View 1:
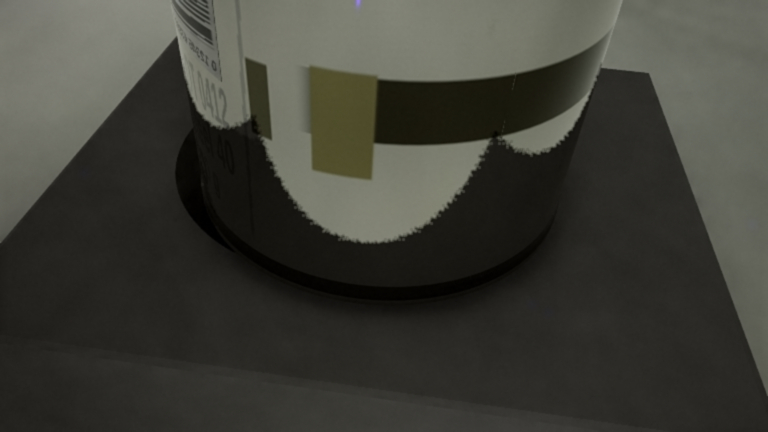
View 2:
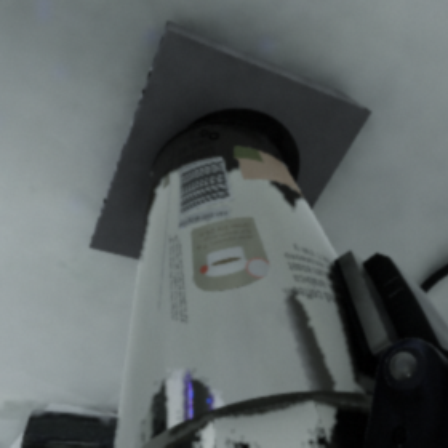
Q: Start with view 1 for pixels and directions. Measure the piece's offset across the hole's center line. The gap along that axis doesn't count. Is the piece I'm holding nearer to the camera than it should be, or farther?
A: It's nearer than it should be.

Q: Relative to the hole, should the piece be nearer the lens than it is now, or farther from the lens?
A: Farther

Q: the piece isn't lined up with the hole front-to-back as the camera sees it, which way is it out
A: forward, toward the camera

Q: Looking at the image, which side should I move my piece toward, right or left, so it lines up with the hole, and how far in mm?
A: Left, 6.9 mm

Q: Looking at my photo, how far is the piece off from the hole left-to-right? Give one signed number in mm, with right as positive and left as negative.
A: +6.9 mm

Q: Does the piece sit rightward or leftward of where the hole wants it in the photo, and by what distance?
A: Rightward, 6.9 mm
